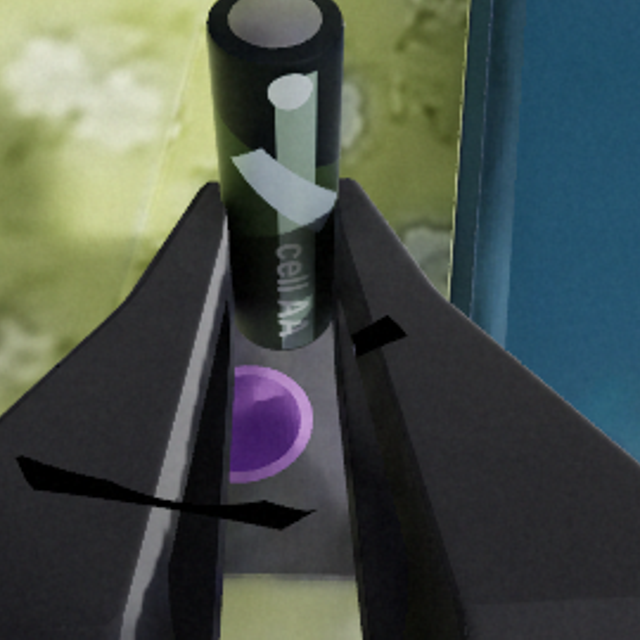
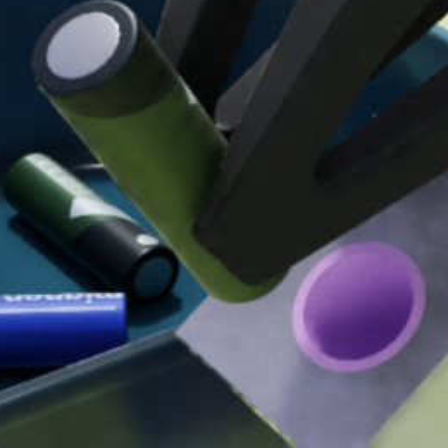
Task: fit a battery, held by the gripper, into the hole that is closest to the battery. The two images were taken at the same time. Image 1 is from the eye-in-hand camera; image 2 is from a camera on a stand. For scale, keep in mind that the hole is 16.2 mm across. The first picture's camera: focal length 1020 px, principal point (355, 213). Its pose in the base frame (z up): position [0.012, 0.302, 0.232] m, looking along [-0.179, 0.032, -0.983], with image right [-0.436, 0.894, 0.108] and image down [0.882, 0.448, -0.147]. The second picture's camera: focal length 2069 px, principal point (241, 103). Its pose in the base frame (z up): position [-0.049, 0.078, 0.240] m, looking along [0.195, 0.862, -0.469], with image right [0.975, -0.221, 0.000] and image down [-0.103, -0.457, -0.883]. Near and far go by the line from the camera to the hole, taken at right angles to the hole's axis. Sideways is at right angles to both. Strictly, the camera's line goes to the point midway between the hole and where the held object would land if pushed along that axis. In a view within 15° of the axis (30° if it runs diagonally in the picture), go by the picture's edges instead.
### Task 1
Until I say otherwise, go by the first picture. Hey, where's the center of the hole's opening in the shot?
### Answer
(244, 421)

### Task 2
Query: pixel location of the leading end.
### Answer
(283, 316)

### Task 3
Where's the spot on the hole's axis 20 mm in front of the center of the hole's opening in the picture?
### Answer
(232, 333)

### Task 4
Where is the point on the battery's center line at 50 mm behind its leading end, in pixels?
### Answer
(275, 21)

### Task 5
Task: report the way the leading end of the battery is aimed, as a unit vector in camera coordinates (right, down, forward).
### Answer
[-0.04, 0.66, 0.75]

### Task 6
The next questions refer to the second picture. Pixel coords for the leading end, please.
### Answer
(252, 265)

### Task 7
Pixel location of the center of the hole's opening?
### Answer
(357, 305)

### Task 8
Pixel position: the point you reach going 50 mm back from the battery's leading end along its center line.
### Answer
(84, 47)

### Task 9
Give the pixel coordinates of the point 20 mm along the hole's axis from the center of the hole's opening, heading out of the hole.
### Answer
(300, 240)

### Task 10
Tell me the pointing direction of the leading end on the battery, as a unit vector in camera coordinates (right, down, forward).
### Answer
[0.39, 0.56, 0.73]

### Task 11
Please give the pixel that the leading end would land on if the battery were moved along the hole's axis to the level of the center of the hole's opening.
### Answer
(300, 316)

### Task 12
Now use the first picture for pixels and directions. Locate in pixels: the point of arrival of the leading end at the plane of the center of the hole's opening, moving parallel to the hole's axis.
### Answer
(288, 386)

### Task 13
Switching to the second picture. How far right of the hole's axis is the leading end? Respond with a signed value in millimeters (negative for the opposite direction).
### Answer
-6.9

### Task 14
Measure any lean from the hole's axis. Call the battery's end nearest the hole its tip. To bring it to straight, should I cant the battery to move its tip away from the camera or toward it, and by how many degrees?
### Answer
Tip away from the camera, 3°

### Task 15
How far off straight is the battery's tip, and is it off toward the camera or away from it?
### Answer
3°, toward the camera

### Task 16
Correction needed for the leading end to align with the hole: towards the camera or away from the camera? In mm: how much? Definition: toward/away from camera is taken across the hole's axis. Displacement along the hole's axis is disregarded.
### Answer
Towards, 5.2 mm

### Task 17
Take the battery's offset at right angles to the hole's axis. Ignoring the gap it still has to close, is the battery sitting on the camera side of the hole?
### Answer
No

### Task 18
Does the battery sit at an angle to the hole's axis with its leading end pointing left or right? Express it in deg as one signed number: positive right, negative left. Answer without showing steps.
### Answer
-3
